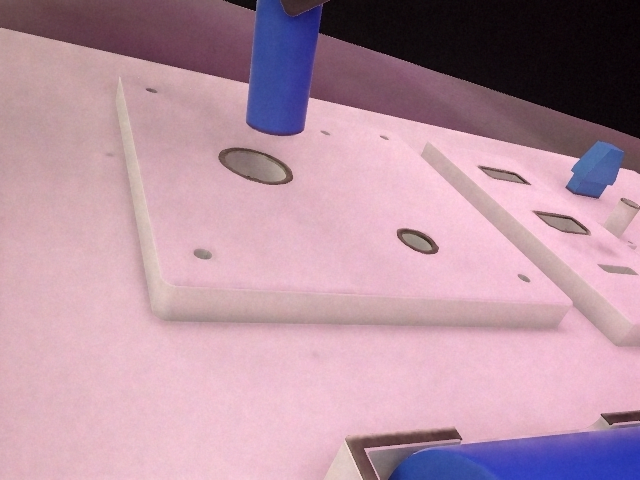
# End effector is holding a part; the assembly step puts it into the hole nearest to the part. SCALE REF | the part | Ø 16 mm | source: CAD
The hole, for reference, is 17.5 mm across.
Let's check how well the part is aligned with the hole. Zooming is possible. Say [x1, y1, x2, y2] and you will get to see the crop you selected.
[150, 0, 380, 230]
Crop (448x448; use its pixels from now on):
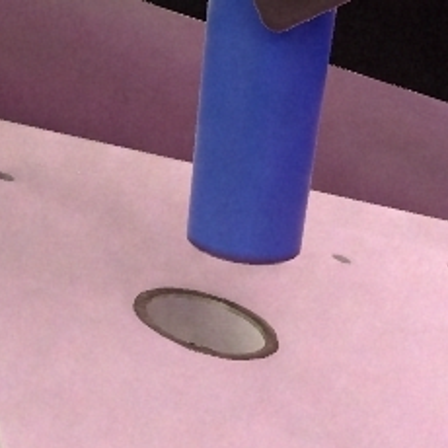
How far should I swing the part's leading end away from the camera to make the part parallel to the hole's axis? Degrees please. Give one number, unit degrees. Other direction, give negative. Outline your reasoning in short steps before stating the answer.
If it were straight, the part would be seen about 71° from end-on
It's seen about 71° from end-on
Its rear end leans 71 - 71 = 0°
So: 0
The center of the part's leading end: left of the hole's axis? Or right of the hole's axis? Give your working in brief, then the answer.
Leading end at (243, 245), hole at (207, 322)
Gap along the axis ≈ 12.6 mm
Pushed straight in, it lands at (218, 325)
Its miss has a component of 11.5 px right
Scale that way ≈ 7.01 px/mm
Offset = 11.5 / 7.01 = 1.6 mm
So: Right
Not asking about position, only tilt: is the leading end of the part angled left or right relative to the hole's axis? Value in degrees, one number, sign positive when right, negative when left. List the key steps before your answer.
Leading end at (243, 245)
20 mm back along its center line: (261, 98)
If it were straight, that would be at (287, 104)
The difference has a component of 27.0 px left
At about 7.77 px/mm, that's 27.0 / 7.77 = 3.5 mm
Its rear end leans asin(3.5 / 20) = 10° that way, so its leading end points right
So: 10
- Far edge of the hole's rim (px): (214, 300)
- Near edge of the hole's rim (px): (199, 346)
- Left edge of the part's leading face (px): (186, 236)
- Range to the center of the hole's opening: 16.0 cm
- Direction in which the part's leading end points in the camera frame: [-0.15, 0.86, 0.49]
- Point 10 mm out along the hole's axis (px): (226, 259)
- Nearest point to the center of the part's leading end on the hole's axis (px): (232, 242)
